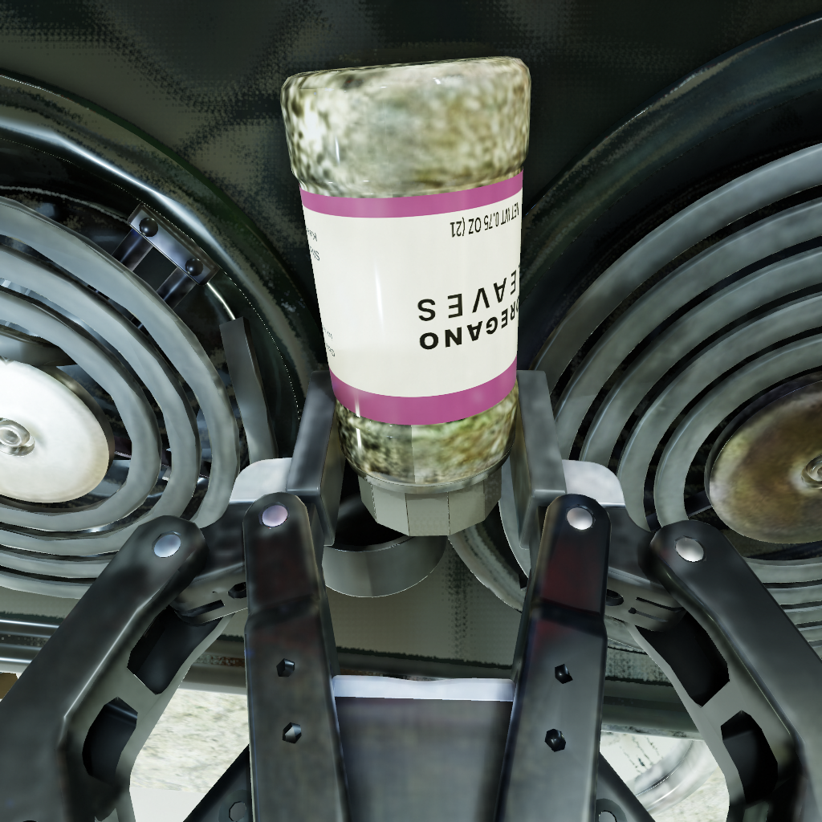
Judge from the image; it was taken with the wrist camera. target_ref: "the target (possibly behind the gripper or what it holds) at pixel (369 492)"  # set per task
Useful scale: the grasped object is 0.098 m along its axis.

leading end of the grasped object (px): [431, 487]
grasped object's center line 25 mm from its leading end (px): [426, 409]
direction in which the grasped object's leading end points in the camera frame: [0.07, 0.84, 0.53]
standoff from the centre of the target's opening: 6.1 mm
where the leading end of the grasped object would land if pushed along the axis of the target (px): [432, 503]
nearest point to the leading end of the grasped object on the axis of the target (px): [367, 476]
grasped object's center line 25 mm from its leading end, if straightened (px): [425, 411]
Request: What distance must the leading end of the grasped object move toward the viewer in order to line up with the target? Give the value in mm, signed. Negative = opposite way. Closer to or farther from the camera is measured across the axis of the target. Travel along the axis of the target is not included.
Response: -7.3
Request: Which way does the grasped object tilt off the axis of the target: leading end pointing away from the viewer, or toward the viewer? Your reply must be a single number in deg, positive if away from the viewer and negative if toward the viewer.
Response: -3
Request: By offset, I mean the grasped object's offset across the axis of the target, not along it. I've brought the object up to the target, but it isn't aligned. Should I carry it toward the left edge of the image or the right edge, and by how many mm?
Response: The left edge, 17.3 mm
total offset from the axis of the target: 18.8 mm
